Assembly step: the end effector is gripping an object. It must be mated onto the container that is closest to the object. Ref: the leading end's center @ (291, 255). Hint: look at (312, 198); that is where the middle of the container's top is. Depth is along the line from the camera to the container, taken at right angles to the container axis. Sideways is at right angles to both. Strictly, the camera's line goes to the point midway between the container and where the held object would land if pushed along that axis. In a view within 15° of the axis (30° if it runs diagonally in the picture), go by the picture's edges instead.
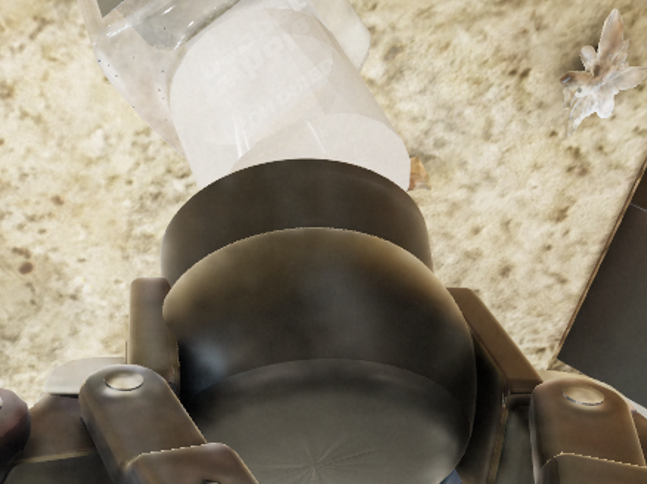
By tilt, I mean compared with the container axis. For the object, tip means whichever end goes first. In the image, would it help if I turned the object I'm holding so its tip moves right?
No
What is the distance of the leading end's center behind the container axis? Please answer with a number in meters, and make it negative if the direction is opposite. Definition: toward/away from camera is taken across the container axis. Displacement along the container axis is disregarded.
-0.0130
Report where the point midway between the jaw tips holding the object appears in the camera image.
(290, 324)
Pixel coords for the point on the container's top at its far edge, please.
(340, 260)
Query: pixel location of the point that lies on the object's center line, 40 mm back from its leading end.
(312, 446)
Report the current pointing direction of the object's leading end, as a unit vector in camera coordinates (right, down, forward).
[0.03, -0.76, 0.65]
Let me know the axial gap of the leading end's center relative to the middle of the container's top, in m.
0.0237 m
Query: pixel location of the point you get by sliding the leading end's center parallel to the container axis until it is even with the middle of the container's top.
(254, 174)
